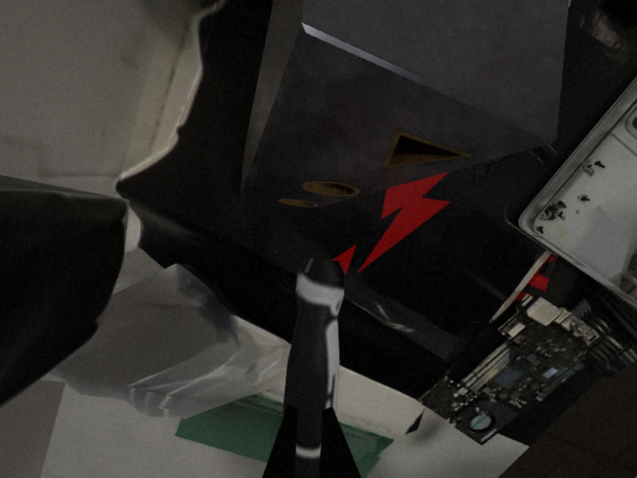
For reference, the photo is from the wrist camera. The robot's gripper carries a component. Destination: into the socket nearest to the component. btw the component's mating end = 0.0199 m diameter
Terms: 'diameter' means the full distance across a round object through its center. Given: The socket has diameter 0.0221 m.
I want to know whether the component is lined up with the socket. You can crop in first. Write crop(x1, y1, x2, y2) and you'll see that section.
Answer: crop(170, 90, 510, 430)
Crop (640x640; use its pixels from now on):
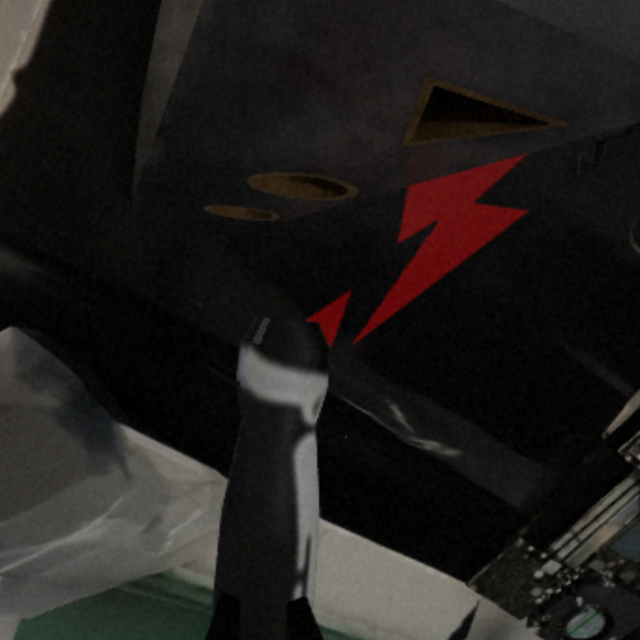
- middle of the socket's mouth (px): [302, 187]
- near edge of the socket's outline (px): [303, 176]
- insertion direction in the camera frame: [0.11, -0.99, 0.02]
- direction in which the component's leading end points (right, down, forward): [0.09, -0.99, 0.12]
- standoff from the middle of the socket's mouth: 31.8 mm
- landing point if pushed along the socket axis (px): [302, 178]

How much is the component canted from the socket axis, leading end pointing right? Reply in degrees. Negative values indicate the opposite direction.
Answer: -1

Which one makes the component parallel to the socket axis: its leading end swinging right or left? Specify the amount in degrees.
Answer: 1° right

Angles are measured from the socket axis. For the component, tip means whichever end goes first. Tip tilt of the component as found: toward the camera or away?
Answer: As found, the tip is tilted 6° away from the camera.

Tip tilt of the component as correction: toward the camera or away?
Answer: As correction, the tip should be tilted 6° toward the camera.

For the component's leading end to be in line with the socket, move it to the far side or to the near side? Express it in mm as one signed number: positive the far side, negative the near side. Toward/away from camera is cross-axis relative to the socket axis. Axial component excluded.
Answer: +9.1

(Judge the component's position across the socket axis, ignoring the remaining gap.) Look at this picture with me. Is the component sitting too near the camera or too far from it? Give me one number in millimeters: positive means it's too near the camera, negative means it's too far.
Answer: +9.1 mm
